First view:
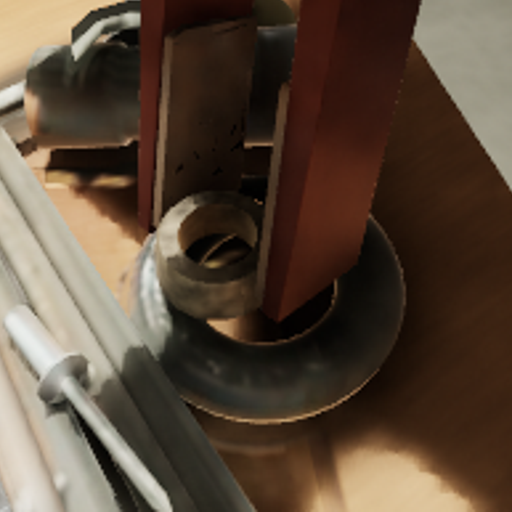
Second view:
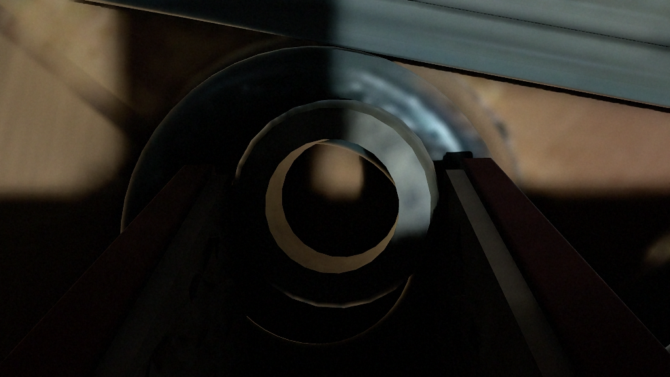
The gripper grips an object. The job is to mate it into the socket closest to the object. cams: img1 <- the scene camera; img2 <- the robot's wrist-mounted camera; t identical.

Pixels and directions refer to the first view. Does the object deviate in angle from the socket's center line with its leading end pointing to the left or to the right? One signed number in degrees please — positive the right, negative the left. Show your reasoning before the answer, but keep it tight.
Leading end at [219, 263]
10 mm back along its center line: [216, 227]
If it were straight, that would be at [213, 227]
The difference has a component of 3.4 px to the right
At about 5.76 px/mm, that's 3.4 / 5.76 = 0.6 mm
Its back end leans asin(0.6 / 10) = 3° that way, so its leading end points to the left
=> -3
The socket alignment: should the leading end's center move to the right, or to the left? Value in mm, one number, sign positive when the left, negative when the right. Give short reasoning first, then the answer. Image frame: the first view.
Leading end at [219, 263], socket at [262, 265]
Gap along the axis ≈ 3.8 mm
Pushed straight in, it lands at [221, 276]
Its miss has a component of 42.5 px to the left
Scale that way ≈ 5.39 px/mm
Offset = 42.5 / 5.39 = 7.9 mm
=> -7.9
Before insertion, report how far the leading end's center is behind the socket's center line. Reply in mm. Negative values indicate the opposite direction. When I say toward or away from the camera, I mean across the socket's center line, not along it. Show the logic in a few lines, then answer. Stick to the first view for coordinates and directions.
Leading end at [219, 263], socket at [262, 265]
Gap along the axis ≈ 3.8 mm
Pushed straight in, it lands at [221, 276]
Its miss has a component of 5.4 px toward the viewer
Scale that way ≈ 4.54 px/mm
Offset = 5.4 / 4.54 = 1.2 mm
=> -1.2
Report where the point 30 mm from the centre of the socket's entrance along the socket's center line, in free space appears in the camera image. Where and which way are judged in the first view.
[250, 149]
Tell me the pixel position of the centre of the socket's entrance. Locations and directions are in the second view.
[308, 250]
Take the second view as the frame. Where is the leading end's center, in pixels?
[340, 198]
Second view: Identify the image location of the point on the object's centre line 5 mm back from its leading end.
[335, 203]
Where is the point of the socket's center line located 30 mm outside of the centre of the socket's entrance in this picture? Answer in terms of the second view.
[258, 312]
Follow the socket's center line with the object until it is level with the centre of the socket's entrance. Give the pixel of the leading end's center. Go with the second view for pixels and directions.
[342, 196]
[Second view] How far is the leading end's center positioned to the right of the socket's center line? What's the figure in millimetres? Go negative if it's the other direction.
+4.2
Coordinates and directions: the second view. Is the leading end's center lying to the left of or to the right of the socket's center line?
right
